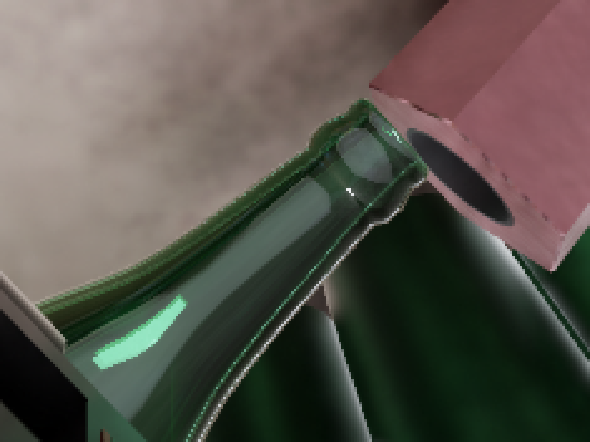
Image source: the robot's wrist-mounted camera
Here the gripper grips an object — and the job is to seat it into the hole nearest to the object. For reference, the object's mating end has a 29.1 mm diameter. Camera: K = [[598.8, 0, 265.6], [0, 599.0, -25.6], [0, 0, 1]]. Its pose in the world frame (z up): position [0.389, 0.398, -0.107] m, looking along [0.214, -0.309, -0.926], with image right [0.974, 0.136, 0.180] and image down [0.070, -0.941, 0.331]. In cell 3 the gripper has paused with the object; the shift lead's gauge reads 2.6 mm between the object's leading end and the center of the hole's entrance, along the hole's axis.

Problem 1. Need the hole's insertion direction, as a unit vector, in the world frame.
[0.71, 0.62, -0.33]

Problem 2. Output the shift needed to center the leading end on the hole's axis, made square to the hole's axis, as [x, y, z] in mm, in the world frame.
[11.3, -6.6, 11.9]

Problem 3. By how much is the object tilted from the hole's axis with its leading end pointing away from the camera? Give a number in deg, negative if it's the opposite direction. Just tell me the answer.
-9.4

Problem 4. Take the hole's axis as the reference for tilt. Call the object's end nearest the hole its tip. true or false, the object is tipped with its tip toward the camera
true

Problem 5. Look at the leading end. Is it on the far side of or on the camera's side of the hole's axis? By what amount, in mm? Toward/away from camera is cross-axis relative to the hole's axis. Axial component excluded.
Hard to tell from this view: probably between 2.0 mm to the camera's side and 9.0 mm to the far side. I'd look again from closer, or from another side.
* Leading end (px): (396, 133)
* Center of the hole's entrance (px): (456, 176)
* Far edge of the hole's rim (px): (445, 184)
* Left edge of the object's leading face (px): (362, 95)
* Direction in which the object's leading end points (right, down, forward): [0.76, -0.65, 0.07]
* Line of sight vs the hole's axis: 75.7°
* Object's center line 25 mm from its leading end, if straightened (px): (330, 204)
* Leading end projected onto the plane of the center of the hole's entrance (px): (402, 126)
